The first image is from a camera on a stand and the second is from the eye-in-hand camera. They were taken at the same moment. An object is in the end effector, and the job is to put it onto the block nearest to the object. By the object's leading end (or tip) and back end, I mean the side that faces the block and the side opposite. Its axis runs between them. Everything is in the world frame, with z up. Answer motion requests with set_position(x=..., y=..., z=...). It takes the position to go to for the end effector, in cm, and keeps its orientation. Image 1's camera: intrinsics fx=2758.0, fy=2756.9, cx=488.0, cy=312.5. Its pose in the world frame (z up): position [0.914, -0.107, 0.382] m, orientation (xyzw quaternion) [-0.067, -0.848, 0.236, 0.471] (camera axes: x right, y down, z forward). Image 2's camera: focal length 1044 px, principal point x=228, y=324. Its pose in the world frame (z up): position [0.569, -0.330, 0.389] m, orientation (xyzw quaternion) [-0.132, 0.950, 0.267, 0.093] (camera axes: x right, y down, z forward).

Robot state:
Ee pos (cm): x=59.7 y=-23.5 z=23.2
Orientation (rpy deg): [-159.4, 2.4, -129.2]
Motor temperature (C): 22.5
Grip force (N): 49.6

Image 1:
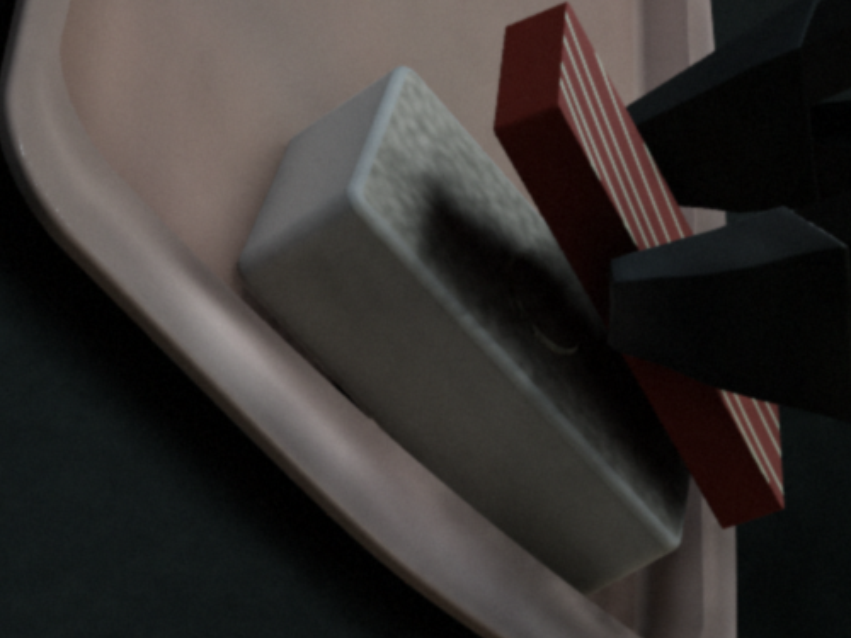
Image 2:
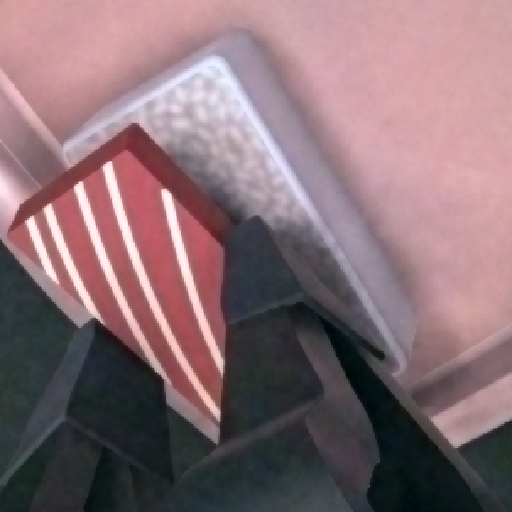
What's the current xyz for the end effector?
x=59.7 y=-23.5 z=23.2
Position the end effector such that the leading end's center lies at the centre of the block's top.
set_position(x=59.7, y=-23.8, z=22.1)
